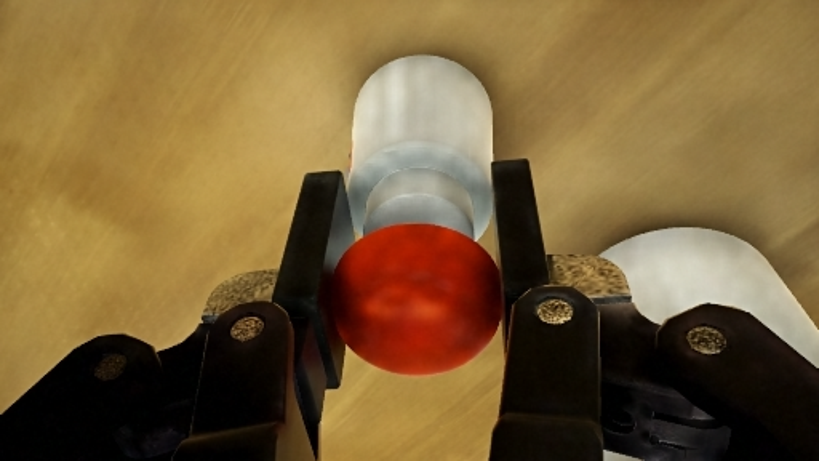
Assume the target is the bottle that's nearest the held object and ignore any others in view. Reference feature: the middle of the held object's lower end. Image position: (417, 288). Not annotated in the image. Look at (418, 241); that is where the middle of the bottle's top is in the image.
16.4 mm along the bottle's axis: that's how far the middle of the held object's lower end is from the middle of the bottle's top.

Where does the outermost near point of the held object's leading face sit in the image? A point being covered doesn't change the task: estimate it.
(419, 221)
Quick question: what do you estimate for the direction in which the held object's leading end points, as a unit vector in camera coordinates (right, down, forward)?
[0.04, -0.62, 0.79]
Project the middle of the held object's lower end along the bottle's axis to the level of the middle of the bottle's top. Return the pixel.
(419, 231)
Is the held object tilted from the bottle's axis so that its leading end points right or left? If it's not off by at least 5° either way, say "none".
none
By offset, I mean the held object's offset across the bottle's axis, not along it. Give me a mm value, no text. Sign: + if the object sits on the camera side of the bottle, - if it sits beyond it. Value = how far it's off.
2.4
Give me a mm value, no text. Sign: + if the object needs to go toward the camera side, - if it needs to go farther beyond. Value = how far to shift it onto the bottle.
-2.4
